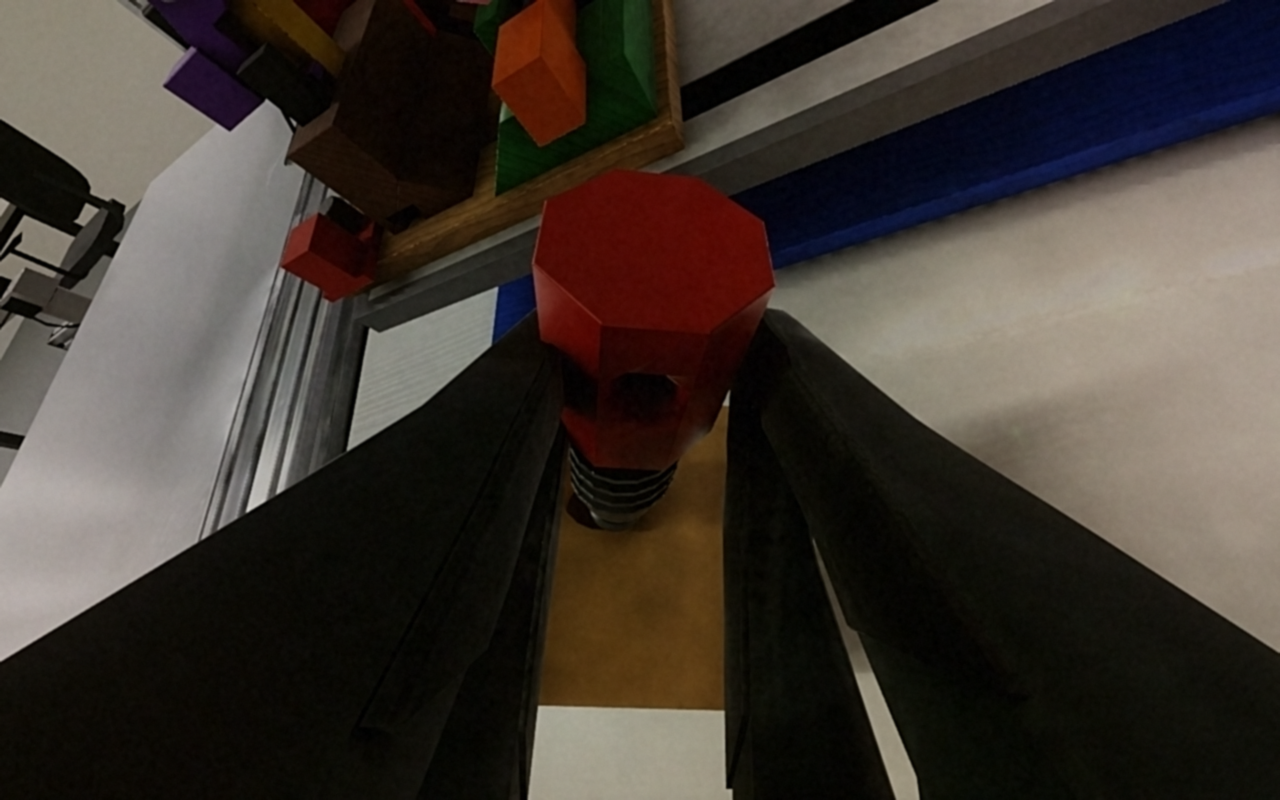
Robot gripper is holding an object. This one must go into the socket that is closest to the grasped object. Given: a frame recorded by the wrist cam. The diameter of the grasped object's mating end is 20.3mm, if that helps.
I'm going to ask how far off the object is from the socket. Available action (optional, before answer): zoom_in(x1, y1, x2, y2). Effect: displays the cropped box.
zoom_in(390, 320, 760, 690)
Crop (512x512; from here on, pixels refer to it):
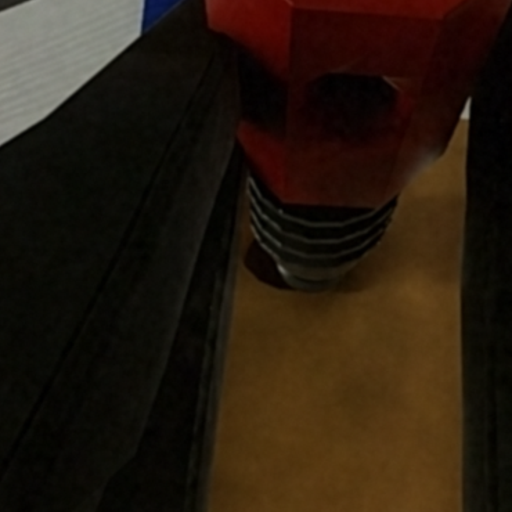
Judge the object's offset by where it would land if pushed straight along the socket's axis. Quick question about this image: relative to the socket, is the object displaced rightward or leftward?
It's displaced rightward.
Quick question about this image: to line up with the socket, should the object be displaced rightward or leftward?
It should be displaced leftward.
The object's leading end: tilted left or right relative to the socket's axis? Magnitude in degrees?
left, 1°
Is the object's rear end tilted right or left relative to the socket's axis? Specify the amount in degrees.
right, 1°
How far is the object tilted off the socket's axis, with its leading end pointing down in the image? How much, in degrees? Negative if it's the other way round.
8
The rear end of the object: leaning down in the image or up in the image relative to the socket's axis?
up
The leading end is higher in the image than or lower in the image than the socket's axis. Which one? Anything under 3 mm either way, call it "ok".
lower
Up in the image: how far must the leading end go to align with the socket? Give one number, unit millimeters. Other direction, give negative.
5.7
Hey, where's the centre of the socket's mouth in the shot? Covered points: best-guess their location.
(294, 228)
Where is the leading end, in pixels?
(311, 259)
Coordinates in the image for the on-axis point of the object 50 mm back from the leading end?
(337, 93)
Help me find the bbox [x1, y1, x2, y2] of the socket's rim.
[234, 171, 354, 290]
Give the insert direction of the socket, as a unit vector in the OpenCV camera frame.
[-0.08, 0.42, 0.91]
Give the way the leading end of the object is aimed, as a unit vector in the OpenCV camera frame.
[-0.10, 0.54, 0.83]
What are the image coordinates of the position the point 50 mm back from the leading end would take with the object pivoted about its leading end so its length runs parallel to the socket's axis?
(330, 154)
